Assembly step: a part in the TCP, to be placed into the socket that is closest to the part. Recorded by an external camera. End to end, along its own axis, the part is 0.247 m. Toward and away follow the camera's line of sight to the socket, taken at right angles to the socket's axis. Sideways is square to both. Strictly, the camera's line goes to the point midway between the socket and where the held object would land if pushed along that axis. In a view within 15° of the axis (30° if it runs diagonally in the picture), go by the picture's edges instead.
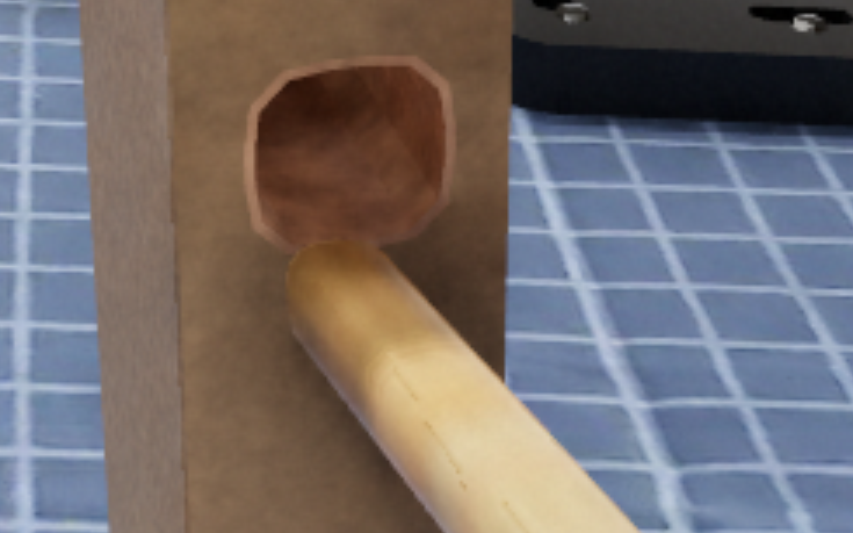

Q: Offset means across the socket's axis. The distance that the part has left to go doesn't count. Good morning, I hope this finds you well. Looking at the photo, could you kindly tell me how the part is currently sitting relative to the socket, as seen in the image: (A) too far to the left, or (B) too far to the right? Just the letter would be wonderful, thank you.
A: A

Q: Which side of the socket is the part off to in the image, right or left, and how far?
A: Left, 5 mm

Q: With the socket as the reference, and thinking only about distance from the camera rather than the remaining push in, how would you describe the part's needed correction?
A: Closer to the camera

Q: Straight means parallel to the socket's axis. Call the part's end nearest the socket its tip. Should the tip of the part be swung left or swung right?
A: It should be swung right.

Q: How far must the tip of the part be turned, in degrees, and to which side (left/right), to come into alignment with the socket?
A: 6 degrees, right

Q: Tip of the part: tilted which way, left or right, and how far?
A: 6° to the left

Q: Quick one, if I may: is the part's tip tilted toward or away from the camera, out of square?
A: Away

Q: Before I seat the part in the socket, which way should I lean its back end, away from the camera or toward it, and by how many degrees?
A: Away from the camera, by 7 degrees.

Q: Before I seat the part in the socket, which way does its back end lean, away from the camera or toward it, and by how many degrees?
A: Toward the camera, by 7 degrees.
